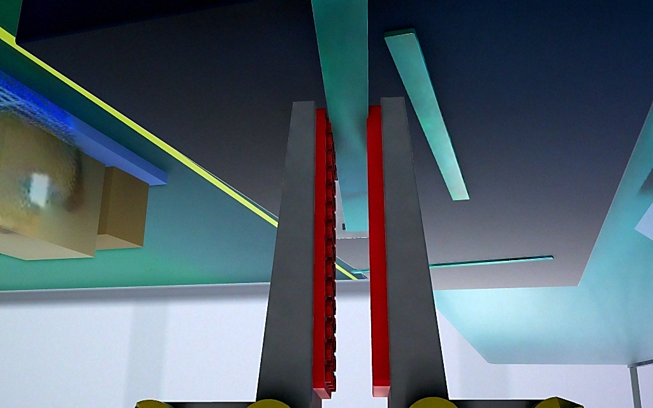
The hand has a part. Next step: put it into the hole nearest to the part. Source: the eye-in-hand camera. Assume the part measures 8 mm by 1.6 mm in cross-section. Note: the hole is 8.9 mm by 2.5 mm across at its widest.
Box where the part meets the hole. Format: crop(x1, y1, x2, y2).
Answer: crop(320, 180, 420, 280)
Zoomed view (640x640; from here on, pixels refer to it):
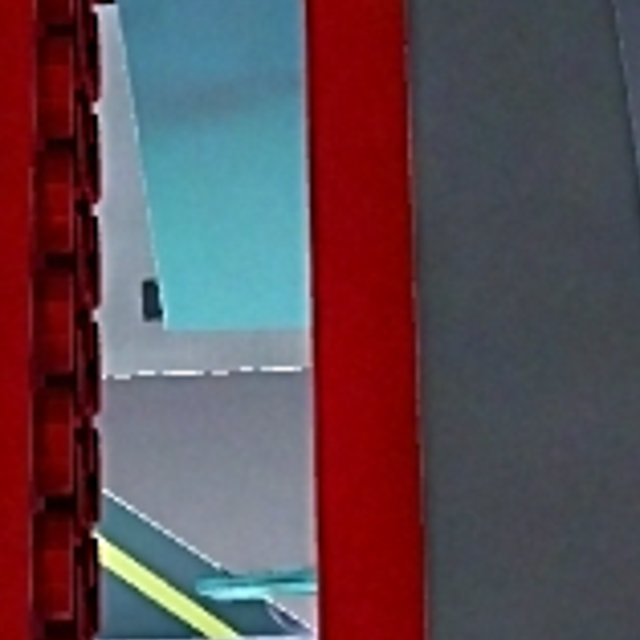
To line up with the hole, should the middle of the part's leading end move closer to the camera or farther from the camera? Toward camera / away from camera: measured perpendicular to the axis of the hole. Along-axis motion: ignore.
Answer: Farther
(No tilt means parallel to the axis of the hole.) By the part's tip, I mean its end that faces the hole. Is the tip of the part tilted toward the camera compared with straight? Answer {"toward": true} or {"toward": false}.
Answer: {"toward": false}
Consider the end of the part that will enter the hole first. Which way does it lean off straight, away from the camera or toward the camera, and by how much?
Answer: Away from the camera, 18.8°
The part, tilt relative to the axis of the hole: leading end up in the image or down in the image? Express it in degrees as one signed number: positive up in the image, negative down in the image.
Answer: -13.9
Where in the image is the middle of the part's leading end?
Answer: [238, 315]
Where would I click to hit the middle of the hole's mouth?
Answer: [216, 297]
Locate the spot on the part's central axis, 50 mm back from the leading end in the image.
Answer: [216, 28]
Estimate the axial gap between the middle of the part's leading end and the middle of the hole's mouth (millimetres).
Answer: 12.7 mm
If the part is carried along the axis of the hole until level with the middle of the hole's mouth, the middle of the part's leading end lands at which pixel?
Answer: [293, 296]
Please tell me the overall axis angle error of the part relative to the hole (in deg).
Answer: 23.3°
